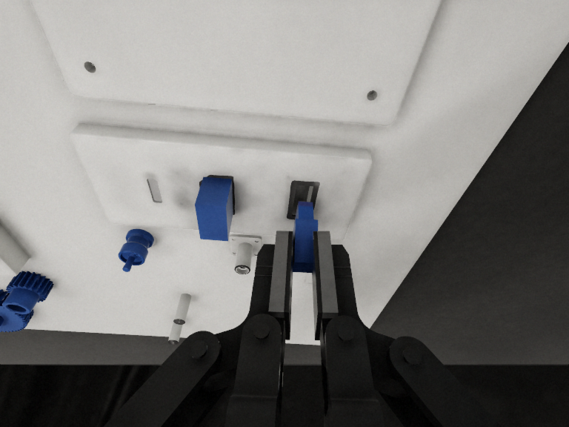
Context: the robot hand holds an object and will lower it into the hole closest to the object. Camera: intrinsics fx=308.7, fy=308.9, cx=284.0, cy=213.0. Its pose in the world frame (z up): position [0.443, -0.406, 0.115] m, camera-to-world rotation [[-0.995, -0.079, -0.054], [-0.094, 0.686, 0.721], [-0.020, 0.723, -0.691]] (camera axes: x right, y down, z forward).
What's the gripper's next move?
Tilt the object's tail end 10° nearer to the camera, pivoting on its leading end. Move the object 5.8 mm nearer to the camera. Then slide it straight in.
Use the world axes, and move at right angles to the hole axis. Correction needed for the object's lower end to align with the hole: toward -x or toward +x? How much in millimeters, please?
1.1 mm +x
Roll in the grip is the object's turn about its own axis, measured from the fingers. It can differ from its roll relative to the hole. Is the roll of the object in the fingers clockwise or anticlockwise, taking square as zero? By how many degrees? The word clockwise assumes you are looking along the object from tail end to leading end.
6° clockwise
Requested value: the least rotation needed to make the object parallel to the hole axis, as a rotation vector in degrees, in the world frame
[10, 1, 0]
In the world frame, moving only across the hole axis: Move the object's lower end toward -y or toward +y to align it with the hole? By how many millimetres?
5.7 mm -y
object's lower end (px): (302, 213)
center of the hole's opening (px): (302, 201)
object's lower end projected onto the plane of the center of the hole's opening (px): (302, 211)
